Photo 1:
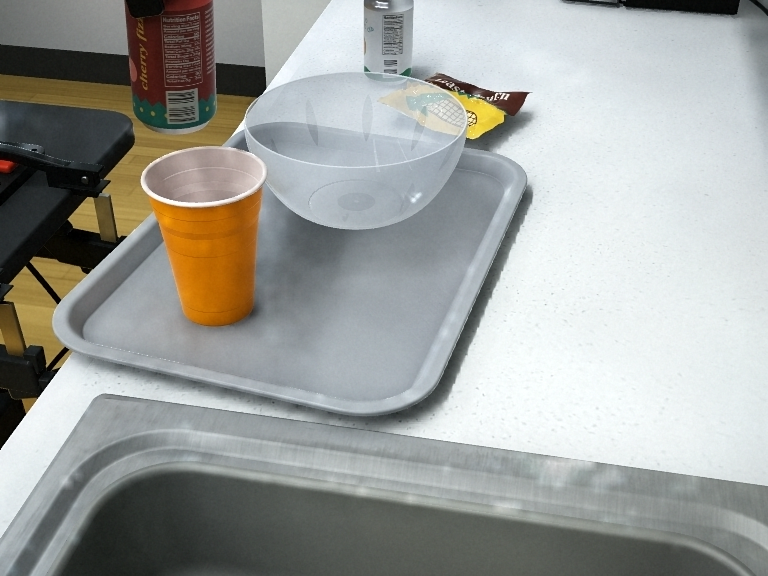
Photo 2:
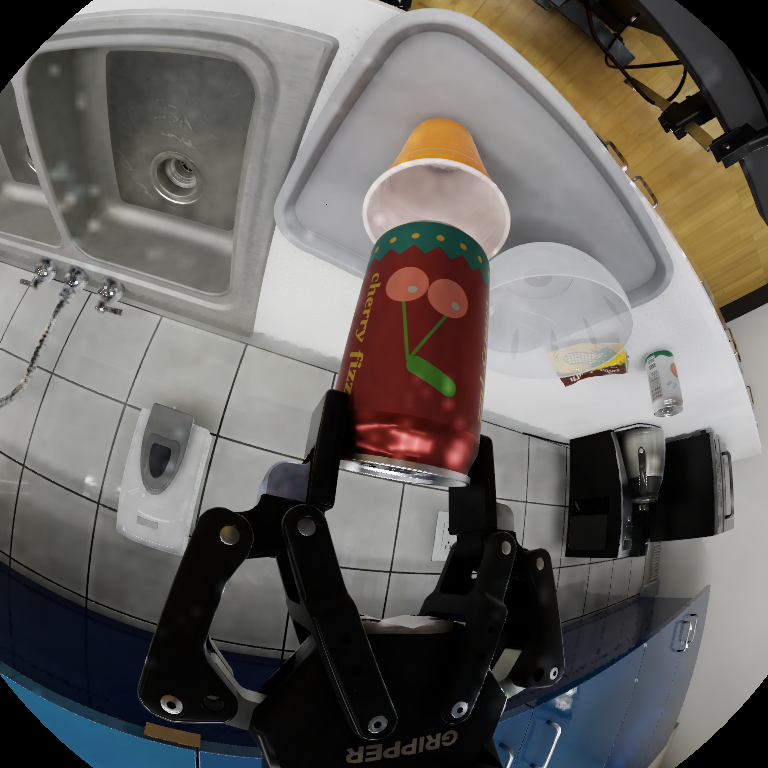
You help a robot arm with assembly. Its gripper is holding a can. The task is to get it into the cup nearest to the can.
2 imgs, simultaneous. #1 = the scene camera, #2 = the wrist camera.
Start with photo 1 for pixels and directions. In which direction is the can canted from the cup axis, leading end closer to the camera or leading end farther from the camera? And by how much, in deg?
2° farther
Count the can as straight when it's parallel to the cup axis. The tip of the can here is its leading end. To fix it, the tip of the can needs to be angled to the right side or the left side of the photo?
It needs to be angled to the right side.
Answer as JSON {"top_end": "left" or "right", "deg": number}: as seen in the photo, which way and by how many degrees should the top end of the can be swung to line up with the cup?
{"top_end": "left", "deg": 3}
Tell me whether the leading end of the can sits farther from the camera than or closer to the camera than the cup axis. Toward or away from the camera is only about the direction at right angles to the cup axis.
closer
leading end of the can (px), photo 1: (175, 120)
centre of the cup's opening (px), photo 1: (204, 173)
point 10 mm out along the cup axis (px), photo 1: (203, 161)
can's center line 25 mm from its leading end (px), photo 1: (174, 86)
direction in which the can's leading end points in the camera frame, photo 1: [-0.07, 0.82, 0.58]
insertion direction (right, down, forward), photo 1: [-0.01, 0.83, 0.56]
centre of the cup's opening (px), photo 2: (435, 224)
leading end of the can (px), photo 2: (431, 254)
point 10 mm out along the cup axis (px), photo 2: (434, 234)
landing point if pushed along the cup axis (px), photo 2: (436, 203)
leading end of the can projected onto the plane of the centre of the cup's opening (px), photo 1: (182, 177)
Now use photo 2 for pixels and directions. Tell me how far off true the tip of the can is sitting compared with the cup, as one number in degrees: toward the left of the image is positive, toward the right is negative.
-2°
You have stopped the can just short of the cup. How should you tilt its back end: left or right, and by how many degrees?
Right, 2°
